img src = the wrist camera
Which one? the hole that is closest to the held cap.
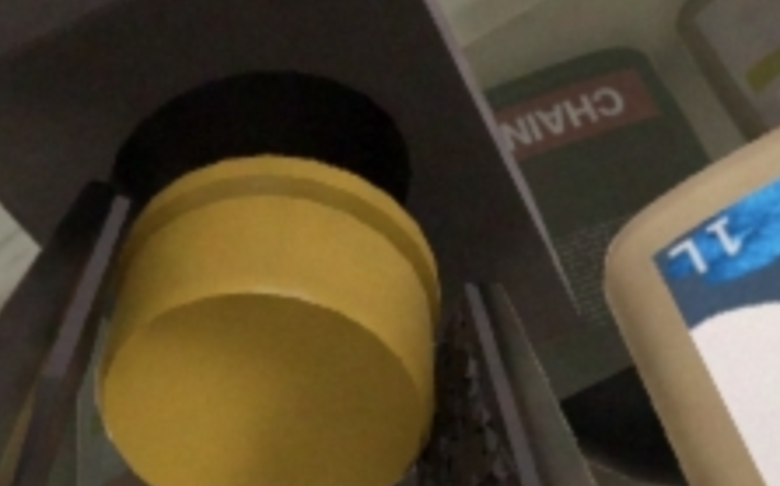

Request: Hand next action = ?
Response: Tilt the held cap's back end 11° right and 10° farther from the camera, pivoting on its leading end. Then guide it straight in.

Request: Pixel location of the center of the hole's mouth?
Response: [261, 192]

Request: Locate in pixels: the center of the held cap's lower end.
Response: [277, 289]

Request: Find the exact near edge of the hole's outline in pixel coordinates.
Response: [241, 73]

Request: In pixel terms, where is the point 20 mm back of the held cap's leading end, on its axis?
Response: [265, 390]

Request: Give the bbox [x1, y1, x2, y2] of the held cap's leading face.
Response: [120, 155, 439, 407]

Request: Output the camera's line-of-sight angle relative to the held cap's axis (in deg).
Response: 40°

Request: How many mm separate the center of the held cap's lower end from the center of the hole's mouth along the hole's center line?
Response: 20.0 mm

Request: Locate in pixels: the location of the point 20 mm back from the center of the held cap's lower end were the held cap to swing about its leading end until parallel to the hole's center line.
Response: [297, 404]

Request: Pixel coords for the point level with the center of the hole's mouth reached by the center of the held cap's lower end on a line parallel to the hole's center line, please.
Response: [261, 193]
